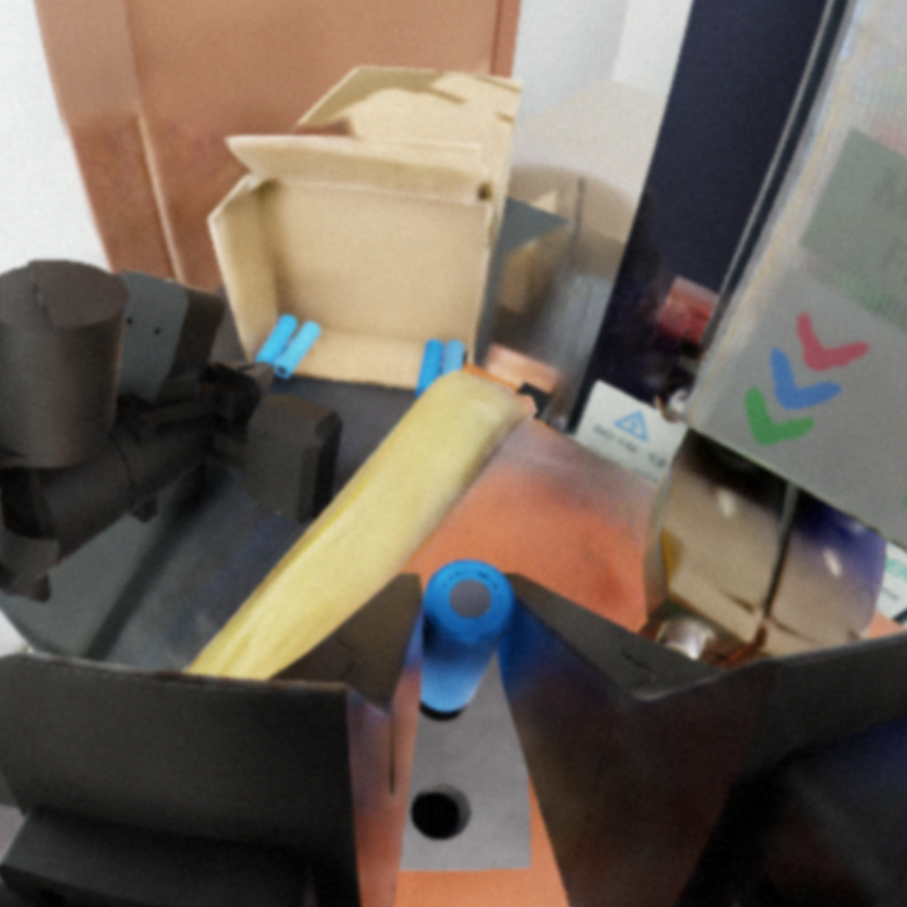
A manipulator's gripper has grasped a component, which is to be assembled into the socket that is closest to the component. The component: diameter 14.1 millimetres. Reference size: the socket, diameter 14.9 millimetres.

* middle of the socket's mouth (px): (441, 694)
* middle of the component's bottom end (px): (445, 682)
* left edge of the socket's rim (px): (413, 693)
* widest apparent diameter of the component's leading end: 62 px
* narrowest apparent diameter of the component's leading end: 58 px
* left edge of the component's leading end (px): (414, 681)
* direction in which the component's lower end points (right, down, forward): [-0.06, 0.61, 0.79]
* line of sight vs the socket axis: 14.3°
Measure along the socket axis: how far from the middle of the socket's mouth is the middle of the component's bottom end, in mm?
Unclear when looking along the axis: probably 20 to 37 mm. A look from the side would settle it.
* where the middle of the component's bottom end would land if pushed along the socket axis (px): (438, 704)
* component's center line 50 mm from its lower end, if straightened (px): (468, 598)
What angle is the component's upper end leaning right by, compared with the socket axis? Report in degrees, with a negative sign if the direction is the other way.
0.3
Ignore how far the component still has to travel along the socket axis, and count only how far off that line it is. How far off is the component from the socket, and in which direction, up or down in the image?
3 mm down
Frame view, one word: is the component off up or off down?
down
